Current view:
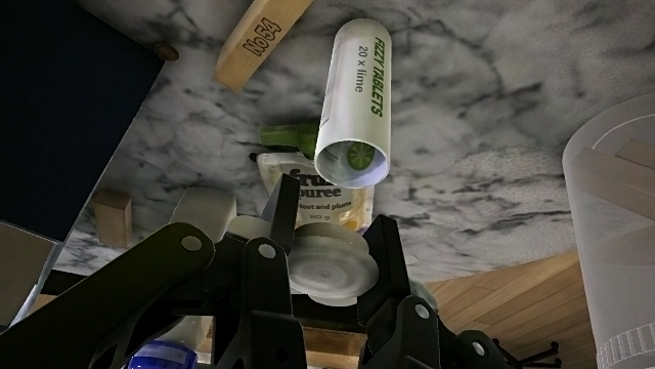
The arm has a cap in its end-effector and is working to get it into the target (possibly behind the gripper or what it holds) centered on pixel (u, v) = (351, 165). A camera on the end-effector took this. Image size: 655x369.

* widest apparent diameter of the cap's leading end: 80 px
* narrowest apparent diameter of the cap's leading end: 43 px
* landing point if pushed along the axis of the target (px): (338, 167)
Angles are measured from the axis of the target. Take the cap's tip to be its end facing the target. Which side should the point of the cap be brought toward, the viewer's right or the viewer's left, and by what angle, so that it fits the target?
The viewer's left, 3°
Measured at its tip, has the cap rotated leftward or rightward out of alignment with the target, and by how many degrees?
Rightward, 3°
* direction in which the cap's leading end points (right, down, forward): [0.15, -0.74, 0.65]
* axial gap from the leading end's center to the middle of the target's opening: 35.5 mm
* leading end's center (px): (329, 246)
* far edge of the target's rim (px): (349, 186)
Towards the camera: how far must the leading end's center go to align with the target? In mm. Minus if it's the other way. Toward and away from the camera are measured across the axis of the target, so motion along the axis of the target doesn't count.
2.0
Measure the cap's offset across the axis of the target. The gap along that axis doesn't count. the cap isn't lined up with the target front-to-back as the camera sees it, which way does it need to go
forward, toward the camera
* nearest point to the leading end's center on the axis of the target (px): (344, 245)
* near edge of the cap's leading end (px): (330, 223)
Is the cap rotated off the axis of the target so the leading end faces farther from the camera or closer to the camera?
farther
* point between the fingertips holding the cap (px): (329, 214)
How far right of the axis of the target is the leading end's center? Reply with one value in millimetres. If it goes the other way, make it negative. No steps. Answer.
-5.3
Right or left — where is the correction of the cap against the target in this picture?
Right
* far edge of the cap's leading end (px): (327, 266)
